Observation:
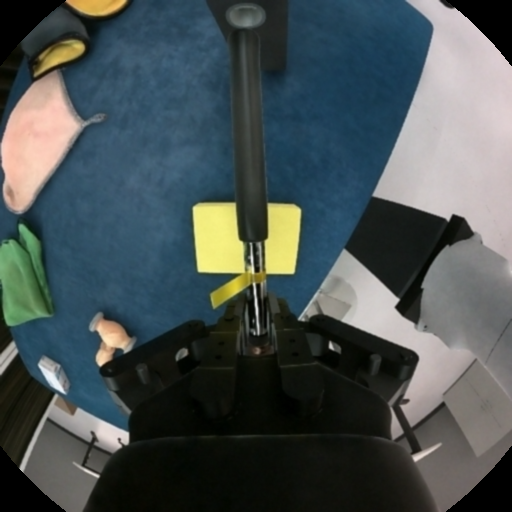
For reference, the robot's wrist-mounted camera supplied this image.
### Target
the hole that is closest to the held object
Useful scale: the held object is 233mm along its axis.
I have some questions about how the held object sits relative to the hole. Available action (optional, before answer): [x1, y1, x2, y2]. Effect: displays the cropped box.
[120, 0, 350, 230]
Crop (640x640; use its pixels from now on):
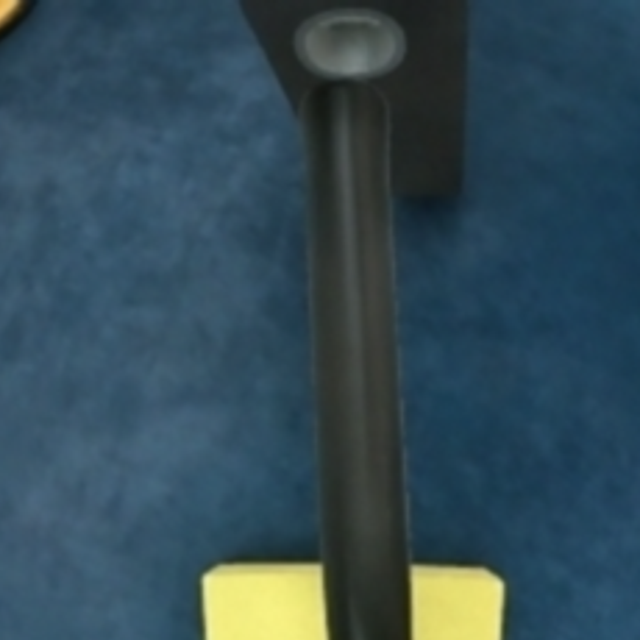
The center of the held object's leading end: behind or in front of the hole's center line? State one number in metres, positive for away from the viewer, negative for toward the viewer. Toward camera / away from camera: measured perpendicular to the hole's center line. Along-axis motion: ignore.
+0.0003
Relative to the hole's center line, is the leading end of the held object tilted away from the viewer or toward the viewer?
away
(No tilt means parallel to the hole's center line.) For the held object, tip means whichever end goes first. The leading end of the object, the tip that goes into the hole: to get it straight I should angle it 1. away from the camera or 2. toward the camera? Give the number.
2
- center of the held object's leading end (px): [344, 104]
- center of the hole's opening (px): [350, 46]
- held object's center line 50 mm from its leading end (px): [352, 286]
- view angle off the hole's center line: 49°
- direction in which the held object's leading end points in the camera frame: [-0.05, -0.95, -0.31]
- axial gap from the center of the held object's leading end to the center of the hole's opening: 0.0194 m
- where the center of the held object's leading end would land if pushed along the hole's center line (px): [342, 47]
